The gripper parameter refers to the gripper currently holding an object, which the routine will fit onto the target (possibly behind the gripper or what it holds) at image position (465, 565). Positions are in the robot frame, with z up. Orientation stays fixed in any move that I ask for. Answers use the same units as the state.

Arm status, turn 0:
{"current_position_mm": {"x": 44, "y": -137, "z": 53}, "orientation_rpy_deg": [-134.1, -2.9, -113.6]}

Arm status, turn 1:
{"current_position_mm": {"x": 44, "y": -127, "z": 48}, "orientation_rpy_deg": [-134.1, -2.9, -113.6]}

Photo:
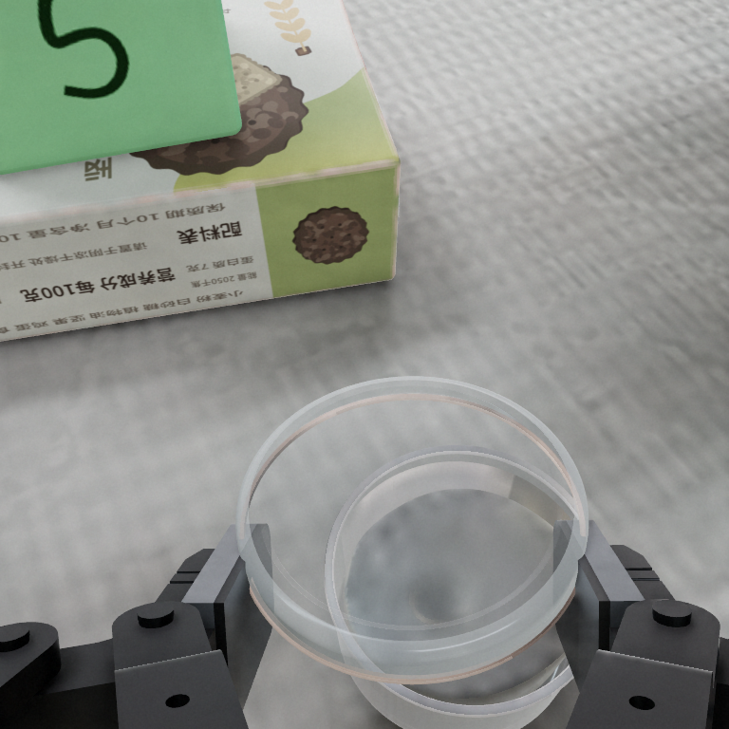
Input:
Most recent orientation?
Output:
[-134.1, -2.9, -113.6]
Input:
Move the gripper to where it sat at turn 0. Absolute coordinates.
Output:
{"x": 44, "y": -137, "z": 53}
